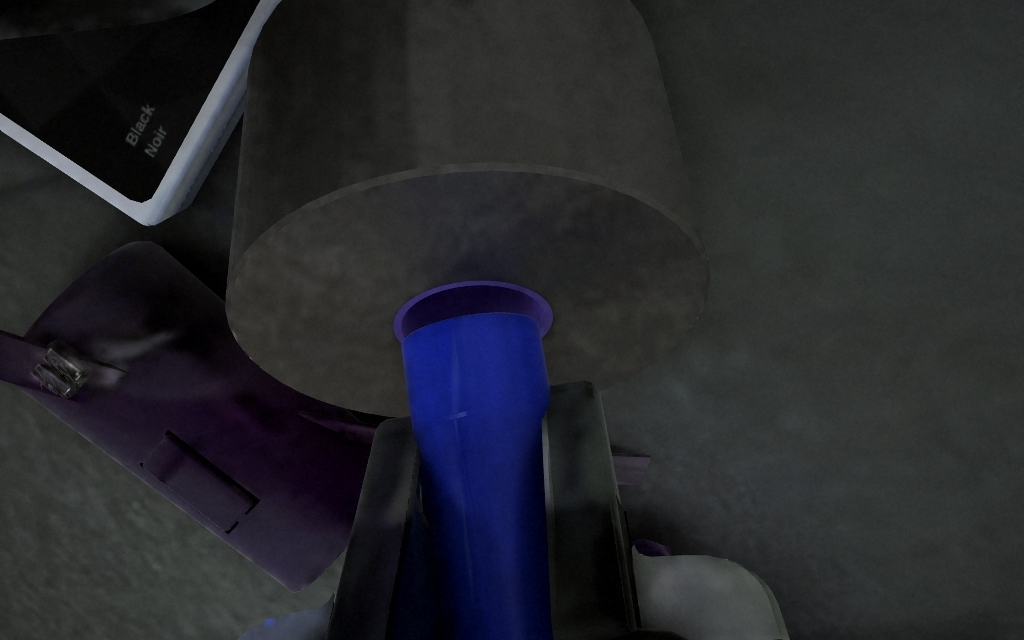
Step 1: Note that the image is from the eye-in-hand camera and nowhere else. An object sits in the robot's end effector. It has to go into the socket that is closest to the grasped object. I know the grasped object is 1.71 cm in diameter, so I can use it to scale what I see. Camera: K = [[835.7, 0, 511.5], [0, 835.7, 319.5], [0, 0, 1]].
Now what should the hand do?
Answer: Swing the object's rear end 4.4° left and 13.1° closer to the camera, pivoting on its leading end. Shift the object 9 mm farther from the camera. Then slide it straight in.

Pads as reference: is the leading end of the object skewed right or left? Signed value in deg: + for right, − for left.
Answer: -1.5

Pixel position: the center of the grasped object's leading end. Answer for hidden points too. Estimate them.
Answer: [470, 335]

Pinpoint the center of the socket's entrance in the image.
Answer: [473, 324]

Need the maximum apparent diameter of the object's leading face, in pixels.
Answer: 139

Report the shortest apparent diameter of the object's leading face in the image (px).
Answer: 39

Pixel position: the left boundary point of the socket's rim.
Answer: [401, 330]

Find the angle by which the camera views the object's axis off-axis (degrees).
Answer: 73.6

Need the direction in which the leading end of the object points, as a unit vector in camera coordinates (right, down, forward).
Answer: [-0.16, -0.94, 0.29]

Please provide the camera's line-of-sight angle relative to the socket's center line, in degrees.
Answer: 59.7

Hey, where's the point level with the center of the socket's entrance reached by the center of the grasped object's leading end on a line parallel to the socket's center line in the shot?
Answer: [467, 290]
